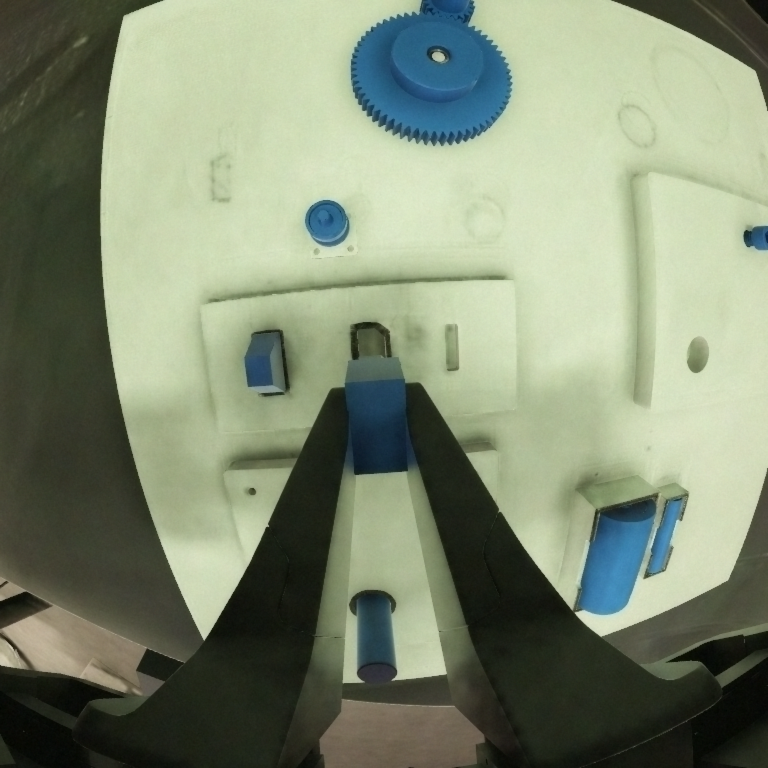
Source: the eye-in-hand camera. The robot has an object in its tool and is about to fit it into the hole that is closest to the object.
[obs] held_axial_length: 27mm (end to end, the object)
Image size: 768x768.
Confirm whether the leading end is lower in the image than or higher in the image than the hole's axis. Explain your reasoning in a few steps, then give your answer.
Leading end at [375, 385], hole at [372, 354]
Gap along the axis ≈ 35.6 mm
Pushed straight in, it lands at [372, 362]
Its miss has a component of 8.1 px down in the image
Scale that way ≈ 2.79 px/mm
Offset = 8.1 / 2.79 = 2.9 mm
So: Lower
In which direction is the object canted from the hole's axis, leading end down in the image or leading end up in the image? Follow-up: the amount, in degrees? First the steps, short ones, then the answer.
Leading end at [375, 385]
20 mm back along its center line: [377, 416]
If it were straight, that would be at [378, 406]
The difference has a component of 9.6 px down in the image
At about 4.4 px/mm, that's 9.6 / 4.4 = 2.2 mm
Its tail end leans asin(2.2 / 20) = 6° that way, so its leading end points up in the image
So: 6° up
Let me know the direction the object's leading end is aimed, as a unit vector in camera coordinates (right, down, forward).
[-0.04, -0.33, 0.94]
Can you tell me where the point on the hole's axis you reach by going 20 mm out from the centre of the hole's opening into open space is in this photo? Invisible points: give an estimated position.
[374, 364]
